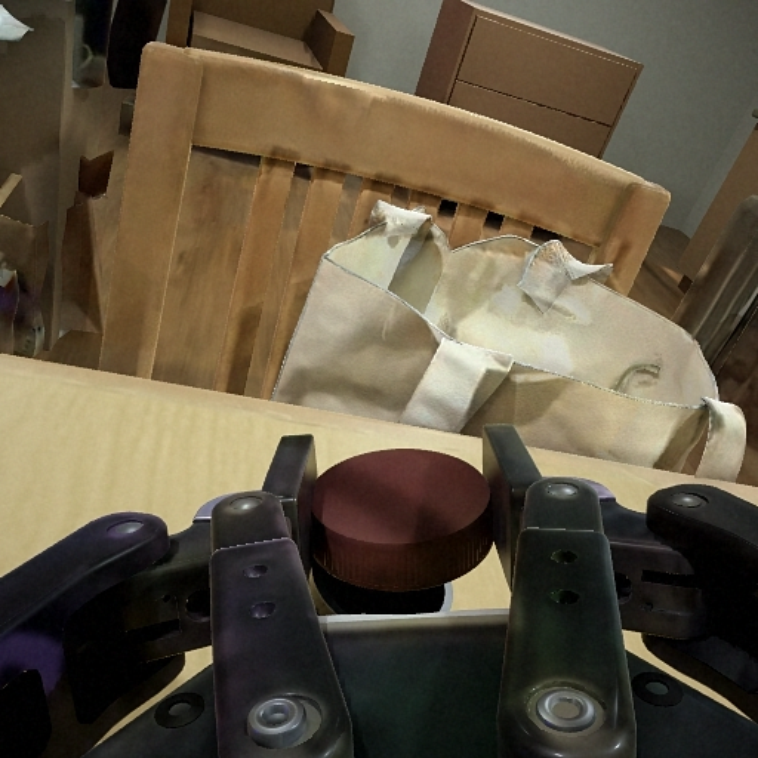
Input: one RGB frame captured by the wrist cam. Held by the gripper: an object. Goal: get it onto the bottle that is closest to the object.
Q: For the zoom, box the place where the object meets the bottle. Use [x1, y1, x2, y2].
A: [210, 410, 550, 750]
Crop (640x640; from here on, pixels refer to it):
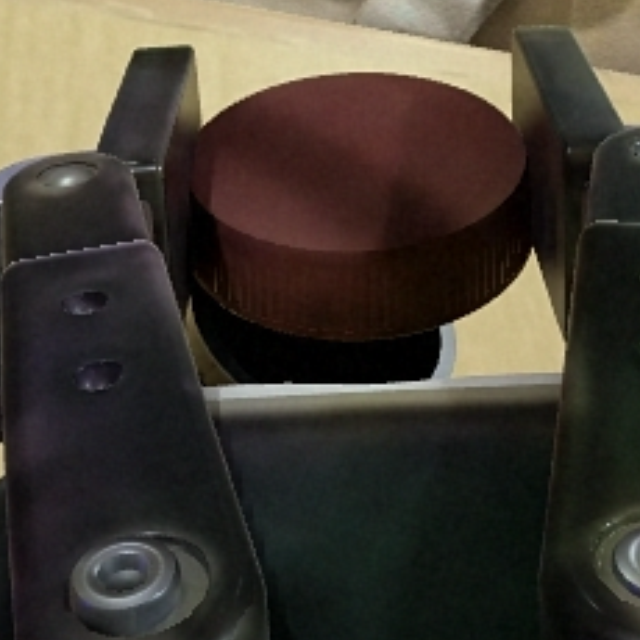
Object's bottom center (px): [358, 227]
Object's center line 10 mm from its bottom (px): [354, 155]
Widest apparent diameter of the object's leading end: 349 px
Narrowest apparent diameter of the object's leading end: 202 px
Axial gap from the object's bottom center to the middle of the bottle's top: 14.5 mm
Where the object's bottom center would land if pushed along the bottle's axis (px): [323, 308]
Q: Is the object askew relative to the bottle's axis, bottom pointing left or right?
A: Right
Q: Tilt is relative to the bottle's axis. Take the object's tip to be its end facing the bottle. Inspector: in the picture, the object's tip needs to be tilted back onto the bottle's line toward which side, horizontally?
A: Left
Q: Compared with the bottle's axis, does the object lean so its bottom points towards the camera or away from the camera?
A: Towards
